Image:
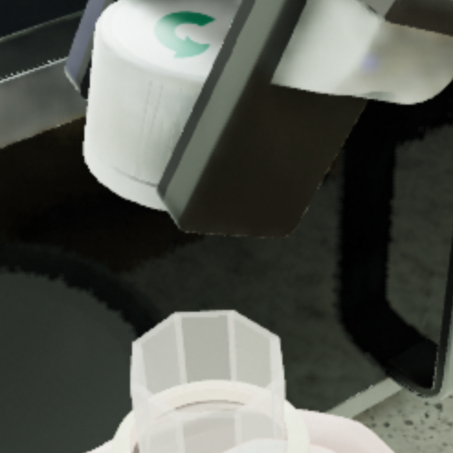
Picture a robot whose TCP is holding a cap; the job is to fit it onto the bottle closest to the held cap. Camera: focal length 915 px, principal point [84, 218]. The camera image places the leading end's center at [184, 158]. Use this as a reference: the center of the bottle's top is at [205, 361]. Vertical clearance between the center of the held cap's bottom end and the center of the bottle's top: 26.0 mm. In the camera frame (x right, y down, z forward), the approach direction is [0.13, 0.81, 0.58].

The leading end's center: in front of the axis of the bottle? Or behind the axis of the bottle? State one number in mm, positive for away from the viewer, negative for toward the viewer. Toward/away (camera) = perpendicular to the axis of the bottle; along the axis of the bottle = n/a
19.0

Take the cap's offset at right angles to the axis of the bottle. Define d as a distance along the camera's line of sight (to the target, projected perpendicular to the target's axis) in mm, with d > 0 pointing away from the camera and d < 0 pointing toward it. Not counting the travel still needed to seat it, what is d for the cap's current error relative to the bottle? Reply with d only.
19.0

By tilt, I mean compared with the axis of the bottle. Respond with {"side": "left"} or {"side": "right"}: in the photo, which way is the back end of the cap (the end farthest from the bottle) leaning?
{"side": "right"}

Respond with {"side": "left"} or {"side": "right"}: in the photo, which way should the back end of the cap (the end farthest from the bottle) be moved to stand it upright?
{"side": "left"}

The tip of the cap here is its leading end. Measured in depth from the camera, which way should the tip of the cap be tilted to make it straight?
Toward the camera

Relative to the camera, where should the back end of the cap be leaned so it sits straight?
Away from the camera
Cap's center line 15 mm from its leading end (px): [195, 76]
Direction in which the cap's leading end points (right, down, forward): [-0.04, 0.77, 0.64]
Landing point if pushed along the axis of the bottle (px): [194, 284]
